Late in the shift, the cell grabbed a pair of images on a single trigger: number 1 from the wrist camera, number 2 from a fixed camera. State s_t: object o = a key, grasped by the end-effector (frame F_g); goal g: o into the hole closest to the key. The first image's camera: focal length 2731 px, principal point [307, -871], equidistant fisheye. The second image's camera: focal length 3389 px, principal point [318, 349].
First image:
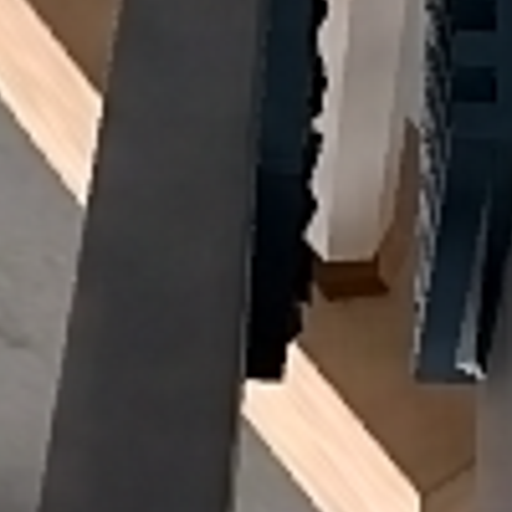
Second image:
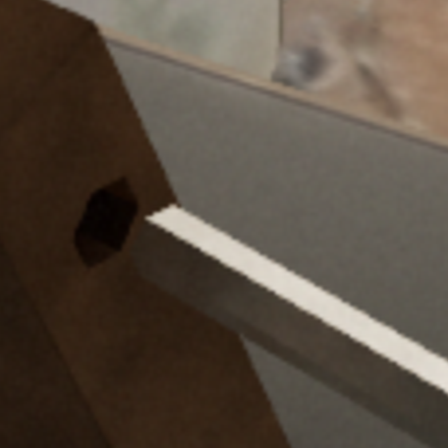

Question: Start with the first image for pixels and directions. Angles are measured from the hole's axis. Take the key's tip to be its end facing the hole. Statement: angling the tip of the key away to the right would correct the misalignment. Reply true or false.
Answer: true

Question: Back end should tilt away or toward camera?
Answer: toward
